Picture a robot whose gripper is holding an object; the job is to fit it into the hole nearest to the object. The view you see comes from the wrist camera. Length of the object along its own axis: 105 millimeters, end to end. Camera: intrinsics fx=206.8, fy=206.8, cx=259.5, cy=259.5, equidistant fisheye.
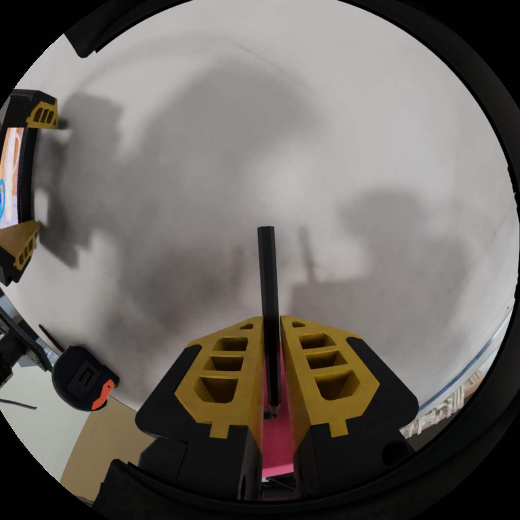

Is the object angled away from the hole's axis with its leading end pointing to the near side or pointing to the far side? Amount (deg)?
Near side, 18.2 deg
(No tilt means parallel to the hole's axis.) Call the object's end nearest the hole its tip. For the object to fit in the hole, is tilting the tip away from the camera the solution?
Yes
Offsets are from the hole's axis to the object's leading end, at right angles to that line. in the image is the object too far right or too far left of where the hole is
too far right
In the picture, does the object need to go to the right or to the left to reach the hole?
It needs to go to the left.
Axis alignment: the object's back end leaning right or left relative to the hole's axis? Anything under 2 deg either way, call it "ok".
Left
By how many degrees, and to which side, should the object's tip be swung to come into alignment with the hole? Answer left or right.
8.1 degrees, left
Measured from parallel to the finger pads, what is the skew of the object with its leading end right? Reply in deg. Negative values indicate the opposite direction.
0.1
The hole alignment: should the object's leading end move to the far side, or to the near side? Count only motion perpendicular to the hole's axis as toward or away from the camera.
Far side
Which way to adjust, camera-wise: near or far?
Far.
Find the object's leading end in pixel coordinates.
(275, 417)
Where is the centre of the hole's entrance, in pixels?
(267, 414)
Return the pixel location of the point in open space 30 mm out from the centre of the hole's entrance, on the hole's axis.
(270, 391)
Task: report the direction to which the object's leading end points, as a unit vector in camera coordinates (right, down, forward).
[0.06, 1.00, 0.05]
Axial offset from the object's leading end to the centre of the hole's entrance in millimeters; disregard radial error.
8.7 mm
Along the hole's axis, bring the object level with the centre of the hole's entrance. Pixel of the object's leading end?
(274, 422)
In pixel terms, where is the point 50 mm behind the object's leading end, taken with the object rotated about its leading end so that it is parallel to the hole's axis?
(284, 368)
